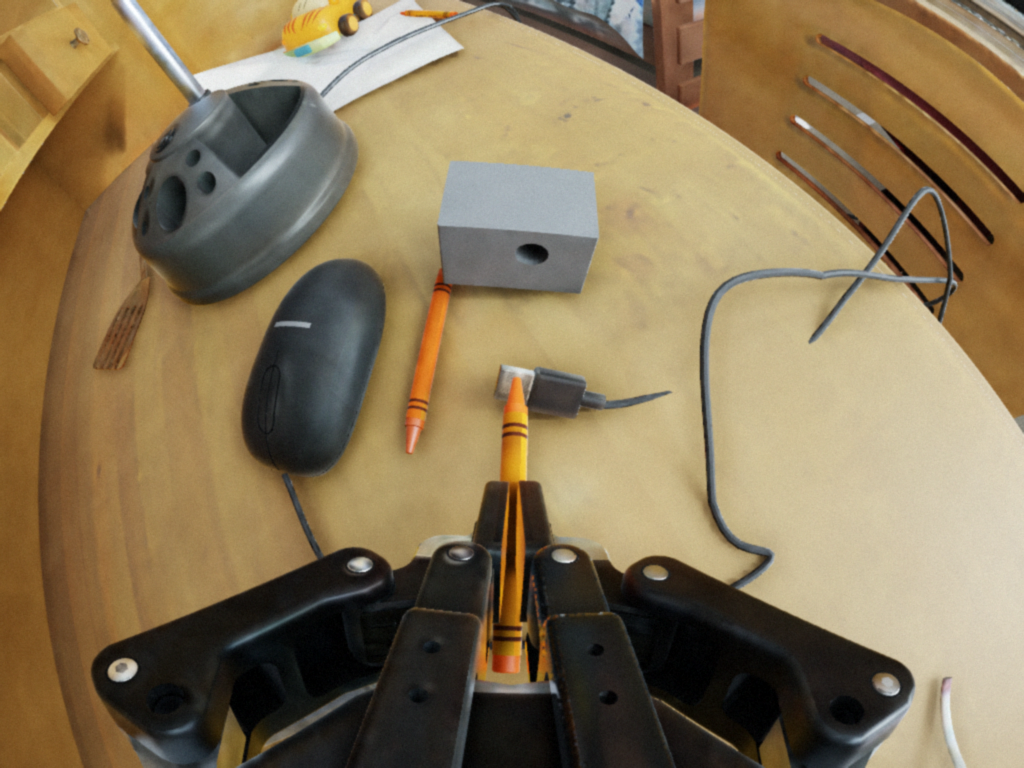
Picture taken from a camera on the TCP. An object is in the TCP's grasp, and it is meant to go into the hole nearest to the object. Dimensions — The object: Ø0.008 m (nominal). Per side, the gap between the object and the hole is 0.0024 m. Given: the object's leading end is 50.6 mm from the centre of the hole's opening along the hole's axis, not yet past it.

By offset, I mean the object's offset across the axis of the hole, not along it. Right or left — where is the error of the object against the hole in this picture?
Left
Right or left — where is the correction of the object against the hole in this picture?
Right
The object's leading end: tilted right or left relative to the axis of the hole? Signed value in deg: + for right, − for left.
-1
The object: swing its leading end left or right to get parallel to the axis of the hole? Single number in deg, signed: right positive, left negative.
1
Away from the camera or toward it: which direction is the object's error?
Away from the camera.
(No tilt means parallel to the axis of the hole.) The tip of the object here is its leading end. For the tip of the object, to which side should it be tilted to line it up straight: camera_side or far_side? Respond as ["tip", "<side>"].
["tip", "camera_side"]
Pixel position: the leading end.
[516, 378]
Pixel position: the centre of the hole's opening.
[531, 254]
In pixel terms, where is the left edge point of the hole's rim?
[514, 253]
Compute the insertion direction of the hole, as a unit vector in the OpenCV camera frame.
[0.05, -0.92, 0.40]
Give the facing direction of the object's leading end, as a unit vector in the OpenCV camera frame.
[0.04, -0.88, 0.48]
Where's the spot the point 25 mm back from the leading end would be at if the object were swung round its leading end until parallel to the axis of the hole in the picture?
[513, 451]
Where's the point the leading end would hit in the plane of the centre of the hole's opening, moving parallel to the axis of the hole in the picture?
[522, 257]
